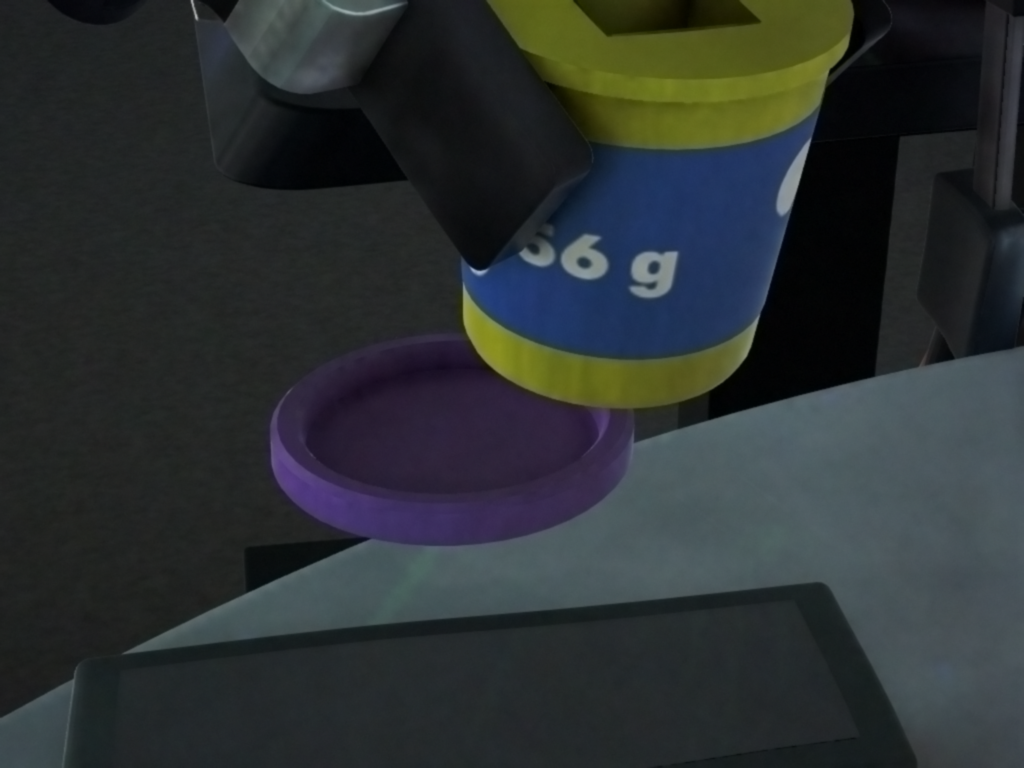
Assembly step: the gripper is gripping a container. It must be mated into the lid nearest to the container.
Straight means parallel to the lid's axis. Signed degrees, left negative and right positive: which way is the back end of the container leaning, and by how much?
+4°
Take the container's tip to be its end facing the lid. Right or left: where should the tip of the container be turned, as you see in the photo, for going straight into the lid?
right
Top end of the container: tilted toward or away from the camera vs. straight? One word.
toward
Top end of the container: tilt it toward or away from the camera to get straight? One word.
away
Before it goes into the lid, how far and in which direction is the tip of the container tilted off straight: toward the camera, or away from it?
5° away from the camera
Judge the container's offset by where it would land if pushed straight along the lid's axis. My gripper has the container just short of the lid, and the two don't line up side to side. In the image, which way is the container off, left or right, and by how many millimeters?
Right, 21.1 mm
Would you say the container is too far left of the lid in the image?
No
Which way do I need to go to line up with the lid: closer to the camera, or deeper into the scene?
Deeper into the scene.
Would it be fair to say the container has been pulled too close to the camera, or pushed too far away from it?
pulled
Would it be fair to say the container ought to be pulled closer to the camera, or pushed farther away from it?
pushed
